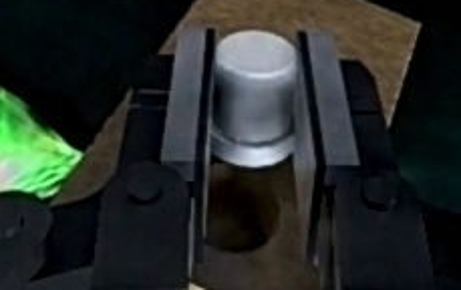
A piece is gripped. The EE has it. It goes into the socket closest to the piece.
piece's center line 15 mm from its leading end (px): (255, 69)
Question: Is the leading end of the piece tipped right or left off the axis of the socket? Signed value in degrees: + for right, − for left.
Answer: 10.8
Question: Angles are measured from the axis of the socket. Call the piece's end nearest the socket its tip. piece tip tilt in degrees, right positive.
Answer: 10.8
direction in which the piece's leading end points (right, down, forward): [-0.07, 0.90, 0.44]
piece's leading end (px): (249, 134)
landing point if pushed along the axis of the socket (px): (236, 174)
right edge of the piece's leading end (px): (297, 144)
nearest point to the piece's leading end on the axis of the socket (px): (243, 166)
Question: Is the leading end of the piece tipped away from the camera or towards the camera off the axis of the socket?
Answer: towards
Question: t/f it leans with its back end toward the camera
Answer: false
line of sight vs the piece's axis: 50.6°
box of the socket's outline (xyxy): [179, 163, 280, 253]
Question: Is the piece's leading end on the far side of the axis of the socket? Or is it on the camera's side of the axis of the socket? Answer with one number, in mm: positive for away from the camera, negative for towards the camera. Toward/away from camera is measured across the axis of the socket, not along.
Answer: 7.7
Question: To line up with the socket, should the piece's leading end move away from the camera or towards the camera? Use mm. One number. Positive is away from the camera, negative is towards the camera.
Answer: -7.7
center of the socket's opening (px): (230, 206)
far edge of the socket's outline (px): (243, 166)
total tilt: 13.4°
